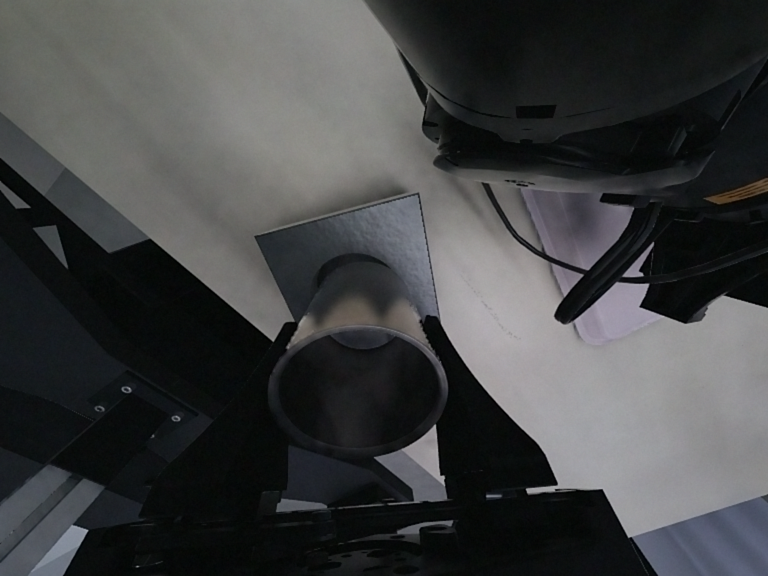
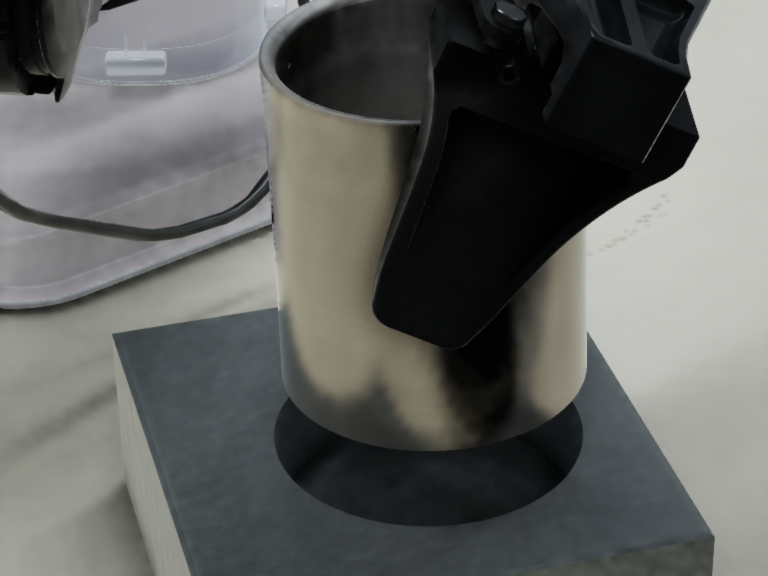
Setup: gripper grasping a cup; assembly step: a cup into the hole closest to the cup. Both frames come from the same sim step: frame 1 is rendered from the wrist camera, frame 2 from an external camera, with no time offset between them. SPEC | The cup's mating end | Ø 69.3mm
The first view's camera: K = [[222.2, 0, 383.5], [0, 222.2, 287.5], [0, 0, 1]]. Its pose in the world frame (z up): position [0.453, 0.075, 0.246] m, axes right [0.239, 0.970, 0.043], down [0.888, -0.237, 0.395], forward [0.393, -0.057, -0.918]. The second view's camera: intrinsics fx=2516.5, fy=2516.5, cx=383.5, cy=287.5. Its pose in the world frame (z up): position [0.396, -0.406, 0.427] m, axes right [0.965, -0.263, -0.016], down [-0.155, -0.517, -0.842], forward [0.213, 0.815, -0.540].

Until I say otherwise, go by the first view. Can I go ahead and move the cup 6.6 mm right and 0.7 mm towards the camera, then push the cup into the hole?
No. That move goes the wrong way. Move the cup 6.6 mm left and 0.7 mm towards the camera. Then guide it straight in.
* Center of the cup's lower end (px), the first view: [364, 308]
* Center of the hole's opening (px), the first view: [356, 297]
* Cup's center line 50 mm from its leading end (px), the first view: [362, 352]
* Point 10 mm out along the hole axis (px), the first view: [355, 303]
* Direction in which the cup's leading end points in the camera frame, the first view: [-0.06, -0.38, 0.92]
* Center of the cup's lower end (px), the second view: [434, 363]
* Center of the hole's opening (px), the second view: [428, 430]
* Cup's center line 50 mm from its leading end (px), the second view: [427, 170]
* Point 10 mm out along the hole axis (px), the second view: [428, 394]
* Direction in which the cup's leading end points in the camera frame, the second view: [0.04, 0.85, 0.52]
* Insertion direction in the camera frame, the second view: [0.02, 0.84, 0.54]
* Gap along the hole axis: 14.3 mm
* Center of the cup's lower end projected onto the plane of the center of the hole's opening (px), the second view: [434, 414]
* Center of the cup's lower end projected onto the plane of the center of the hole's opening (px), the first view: [364, 299]
